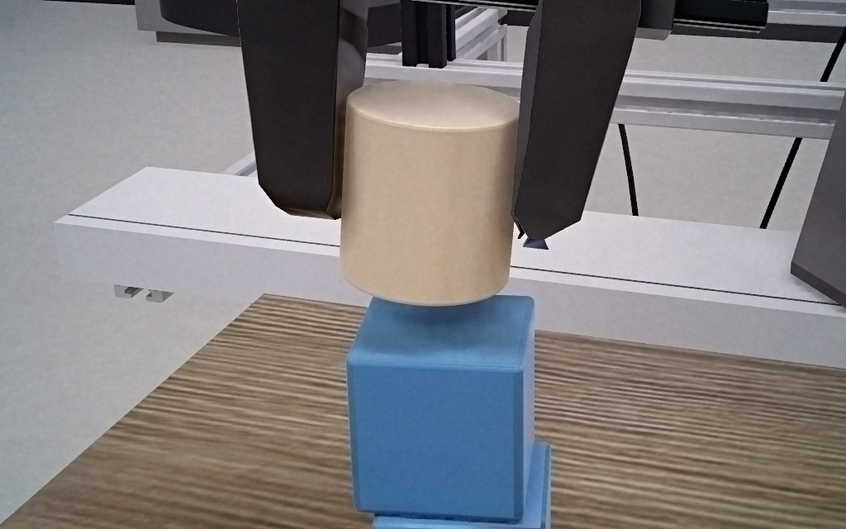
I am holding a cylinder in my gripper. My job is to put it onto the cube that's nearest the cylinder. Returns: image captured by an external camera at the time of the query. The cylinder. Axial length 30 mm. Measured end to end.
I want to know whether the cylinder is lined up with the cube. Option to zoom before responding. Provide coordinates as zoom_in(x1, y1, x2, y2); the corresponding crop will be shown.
zoom_in(240, 0, 650, 410)
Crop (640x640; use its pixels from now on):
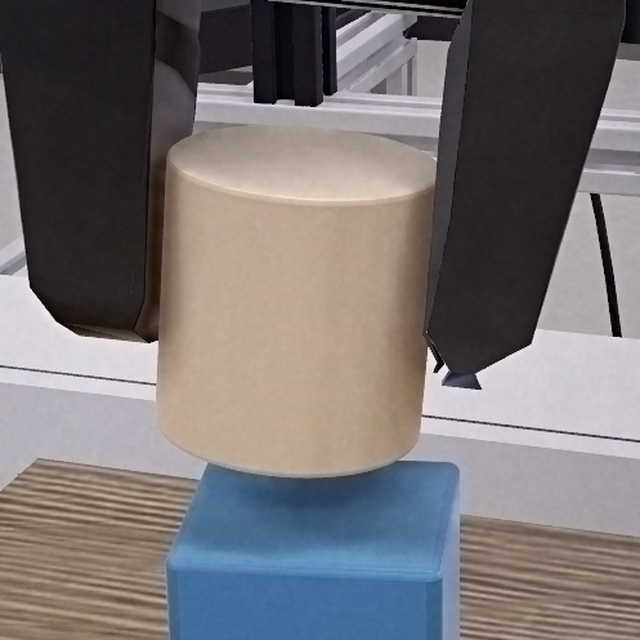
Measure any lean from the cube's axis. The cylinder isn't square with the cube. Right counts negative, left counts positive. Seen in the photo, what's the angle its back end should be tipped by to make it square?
5°
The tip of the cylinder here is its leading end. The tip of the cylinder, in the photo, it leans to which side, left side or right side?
left
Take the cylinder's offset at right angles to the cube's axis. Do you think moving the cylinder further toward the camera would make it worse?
No
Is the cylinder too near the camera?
No
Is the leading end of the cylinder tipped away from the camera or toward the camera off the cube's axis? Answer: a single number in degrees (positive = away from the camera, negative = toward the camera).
-1
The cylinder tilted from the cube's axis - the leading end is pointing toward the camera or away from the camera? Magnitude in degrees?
Toward, 1 degree
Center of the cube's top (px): [318, 507]
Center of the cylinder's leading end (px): [287, 426]
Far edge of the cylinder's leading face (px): [286, 378]
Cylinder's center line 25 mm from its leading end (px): [302, 204]
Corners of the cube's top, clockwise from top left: [209, 450], [462, 458], [441, 572], [159, 561]
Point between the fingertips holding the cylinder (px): [289, 355]
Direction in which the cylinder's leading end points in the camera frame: [-0.06, 0.93, 0.37]
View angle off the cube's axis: 65 degrees
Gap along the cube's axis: 9.1 mm
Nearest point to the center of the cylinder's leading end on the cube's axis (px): [316, 430]
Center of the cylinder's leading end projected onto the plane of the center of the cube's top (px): [289, 502]
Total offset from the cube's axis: 3.4 mm
